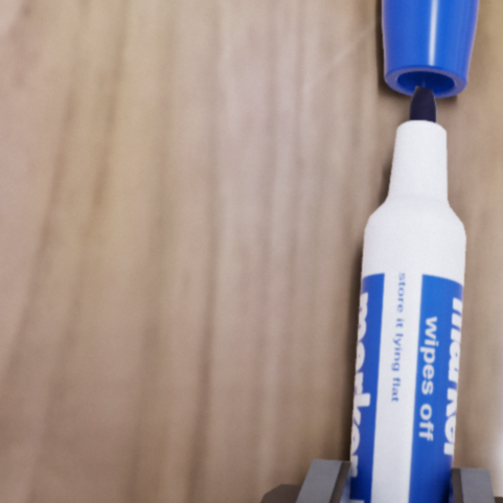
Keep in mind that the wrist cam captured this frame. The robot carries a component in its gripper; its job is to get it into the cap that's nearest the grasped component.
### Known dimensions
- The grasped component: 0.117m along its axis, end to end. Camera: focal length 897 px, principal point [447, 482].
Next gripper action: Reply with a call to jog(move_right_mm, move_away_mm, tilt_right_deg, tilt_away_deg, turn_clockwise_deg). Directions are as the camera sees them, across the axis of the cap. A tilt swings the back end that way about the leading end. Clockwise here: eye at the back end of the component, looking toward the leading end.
jog(0.7, 5.8, 0, 4, 0)

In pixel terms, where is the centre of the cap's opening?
[425, 83]

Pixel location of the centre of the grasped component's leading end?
[421, 82]

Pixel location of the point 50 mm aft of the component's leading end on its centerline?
[404, 362]

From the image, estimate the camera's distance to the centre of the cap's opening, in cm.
18.1 cm

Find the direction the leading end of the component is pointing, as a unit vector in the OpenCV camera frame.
[0.06, -1.00, 0.01]

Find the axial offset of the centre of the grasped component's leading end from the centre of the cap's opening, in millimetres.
2.1 mm

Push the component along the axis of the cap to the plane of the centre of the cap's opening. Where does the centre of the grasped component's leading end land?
[422, 70]

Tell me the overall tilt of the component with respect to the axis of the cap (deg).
4°
